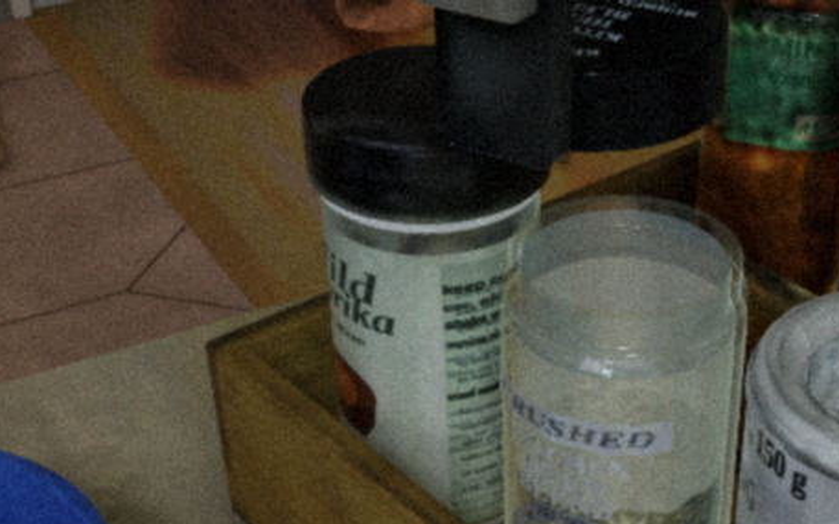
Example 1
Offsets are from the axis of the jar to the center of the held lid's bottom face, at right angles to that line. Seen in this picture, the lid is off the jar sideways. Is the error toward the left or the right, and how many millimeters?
Toward the left, 7.6 mm

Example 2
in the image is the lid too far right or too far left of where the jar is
too far left

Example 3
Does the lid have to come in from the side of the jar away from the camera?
Yes

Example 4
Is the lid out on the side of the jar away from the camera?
Yes
